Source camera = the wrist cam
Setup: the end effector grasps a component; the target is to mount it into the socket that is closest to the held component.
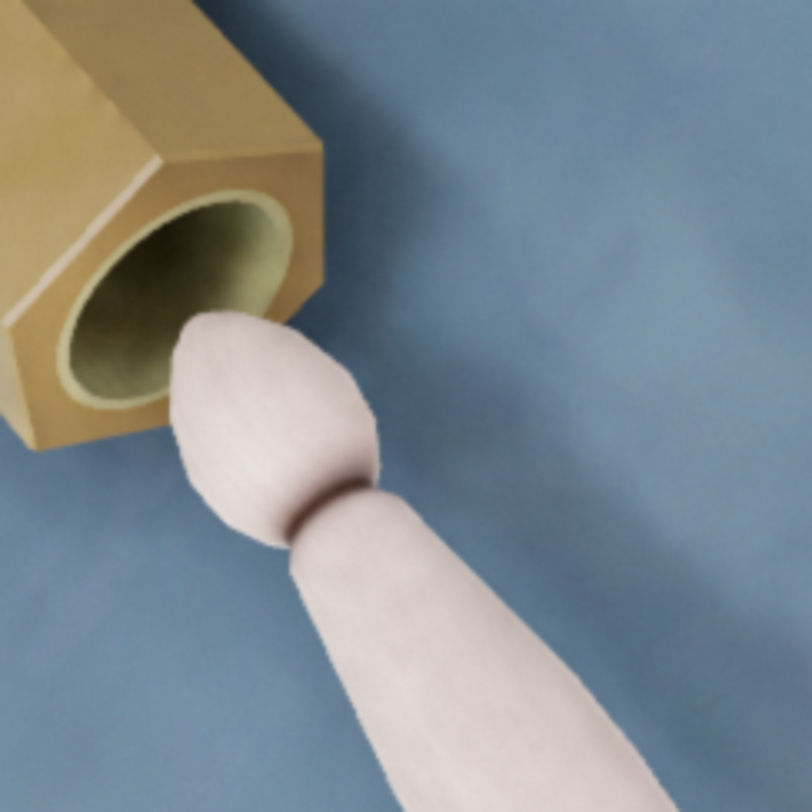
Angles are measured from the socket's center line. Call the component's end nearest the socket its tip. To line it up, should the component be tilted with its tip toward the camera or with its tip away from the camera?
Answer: Tilt it 4° with its tip toward the camera.
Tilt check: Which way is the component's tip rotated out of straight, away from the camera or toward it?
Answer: The tip is rotated 4° away from the camera.
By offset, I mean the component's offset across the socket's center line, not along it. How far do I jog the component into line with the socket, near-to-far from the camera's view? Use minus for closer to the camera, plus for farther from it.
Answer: -2 mm
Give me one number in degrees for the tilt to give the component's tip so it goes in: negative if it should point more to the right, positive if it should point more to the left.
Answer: +5°
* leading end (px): [196, 322]
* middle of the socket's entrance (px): [177, 303]
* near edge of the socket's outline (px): [129, 248]
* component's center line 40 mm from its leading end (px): [495, 740]
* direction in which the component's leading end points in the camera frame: [-0.55, -0.77, 0.33]
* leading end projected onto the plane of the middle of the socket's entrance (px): [186, 311]
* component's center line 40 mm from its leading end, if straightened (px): [541, 720]
